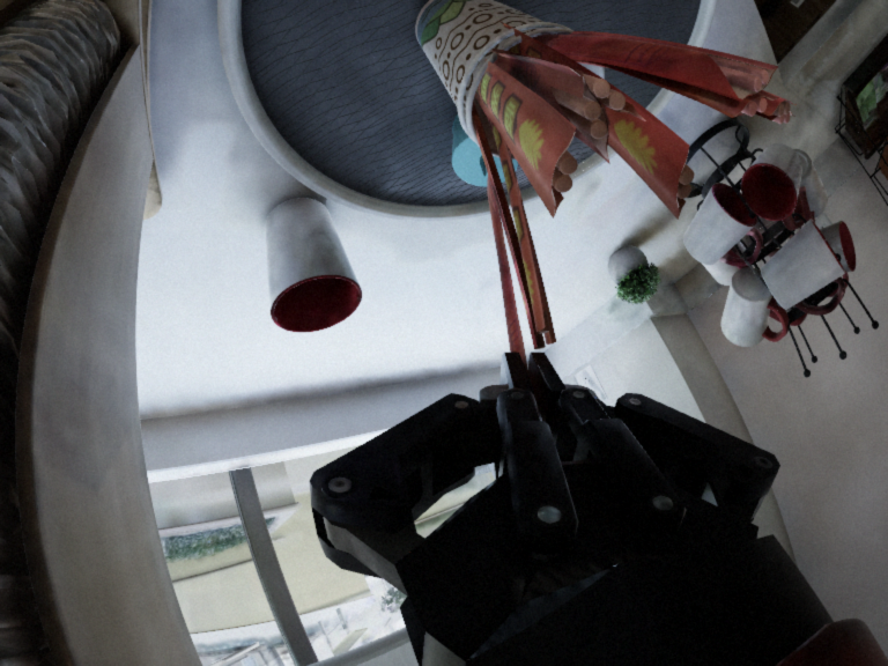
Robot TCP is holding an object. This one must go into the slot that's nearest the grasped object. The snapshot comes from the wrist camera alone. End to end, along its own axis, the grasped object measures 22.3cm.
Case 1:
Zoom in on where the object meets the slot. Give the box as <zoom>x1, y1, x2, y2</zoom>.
<zoom>420, 110, 580, 270</zoom>
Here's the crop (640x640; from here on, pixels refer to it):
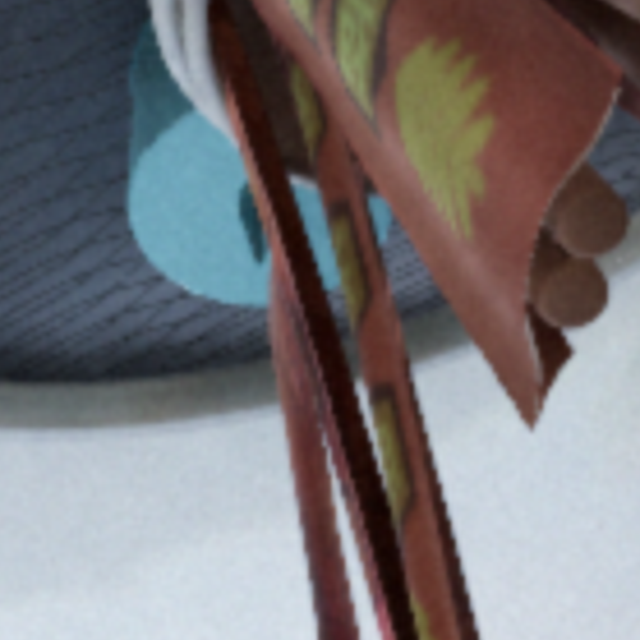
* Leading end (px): (270, 286)
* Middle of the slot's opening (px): (260, 207)
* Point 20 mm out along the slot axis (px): (262, 266)
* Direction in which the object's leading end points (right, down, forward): [0.01, -0.73, 0.68]
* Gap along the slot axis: 7 mm
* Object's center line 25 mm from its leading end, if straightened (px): (273, 365)
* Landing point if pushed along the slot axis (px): (269, 266)
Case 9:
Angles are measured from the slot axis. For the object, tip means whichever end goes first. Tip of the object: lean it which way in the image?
Right
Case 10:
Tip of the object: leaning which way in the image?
Left
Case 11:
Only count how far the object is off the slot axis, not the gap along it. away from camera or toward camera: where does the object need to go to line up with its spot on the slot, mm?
toward camera, 16 mm
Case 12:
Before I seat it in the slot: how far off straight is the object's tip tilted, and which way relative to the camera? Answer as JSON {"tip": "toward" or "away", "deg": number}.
{"tip": "away", "deg": 13}
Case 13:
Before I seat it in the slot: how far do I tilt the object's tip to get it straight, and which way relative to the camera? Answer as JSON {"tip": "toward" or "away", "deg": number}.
{"tip": "toward", "deg": 13}
